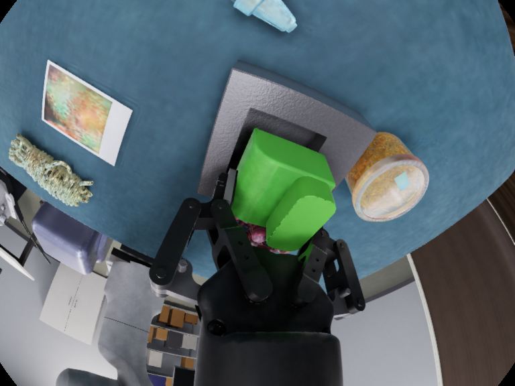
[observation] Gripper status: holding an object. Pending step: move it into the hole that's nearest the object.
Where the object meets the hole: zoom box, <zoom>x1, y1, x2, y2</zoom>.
<zoom>170, 90, 390, 310</zoom>
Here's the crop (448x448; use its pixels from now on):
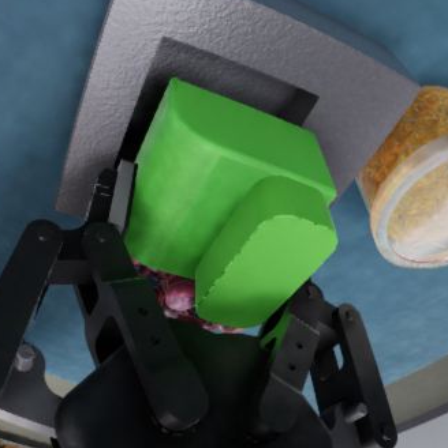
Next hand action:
Move the object 15.2 mm toward the viewer. Then slide it straight in.
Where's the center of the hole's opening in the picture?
(211, 133)
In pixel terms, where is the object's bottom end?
(214, 164)
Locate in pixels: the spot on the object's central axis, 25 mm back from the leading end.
(216, 204)
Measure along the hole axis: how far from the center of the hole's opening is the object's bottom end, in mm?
1.5 mm
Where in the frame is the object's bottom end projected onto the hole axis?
(211, 135)
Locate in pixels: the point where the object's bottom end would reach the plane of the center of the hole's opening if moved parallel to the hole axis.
(214, 162)
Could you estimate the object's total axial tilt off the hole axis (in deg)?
1
